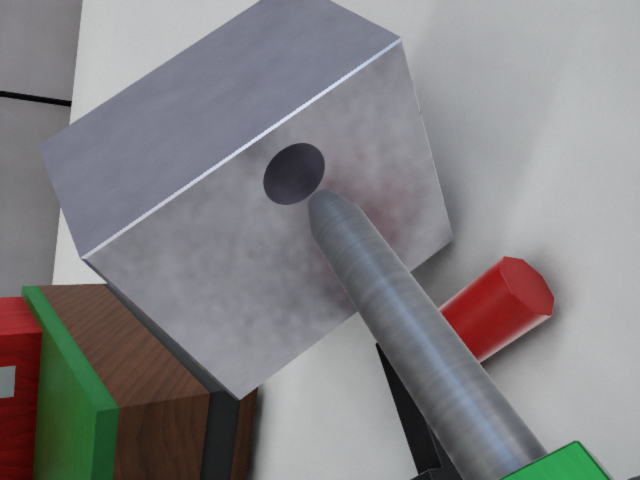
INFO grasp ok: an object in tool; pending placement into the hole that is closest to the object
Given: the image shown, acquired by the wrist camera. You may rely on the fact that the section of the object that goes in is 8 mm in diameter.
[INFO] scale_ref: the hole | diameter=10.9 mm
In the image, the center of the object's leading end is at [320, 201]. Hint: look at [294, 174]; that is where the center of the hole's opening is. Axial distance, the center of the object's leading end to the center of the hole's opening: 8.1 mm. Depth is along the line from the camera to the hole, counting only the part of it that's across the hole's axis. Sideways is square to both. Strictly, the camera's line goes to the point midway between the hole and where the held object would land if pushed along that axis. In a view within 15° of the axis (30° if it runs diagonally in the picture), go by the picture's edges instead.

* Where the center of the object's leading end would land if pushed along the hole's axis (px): [295, 175]

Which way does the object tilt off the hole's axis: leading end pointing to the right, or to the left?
Right

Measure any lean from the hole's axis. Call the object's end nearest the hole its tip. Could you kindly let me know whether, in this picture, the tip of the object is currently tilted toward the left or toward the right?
The tip is tilted toward the right.

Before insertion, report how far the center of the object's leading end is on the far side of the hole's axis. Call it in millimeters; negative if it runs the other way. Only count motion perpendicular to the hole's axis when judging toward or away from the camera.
0
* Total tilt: 7.2°
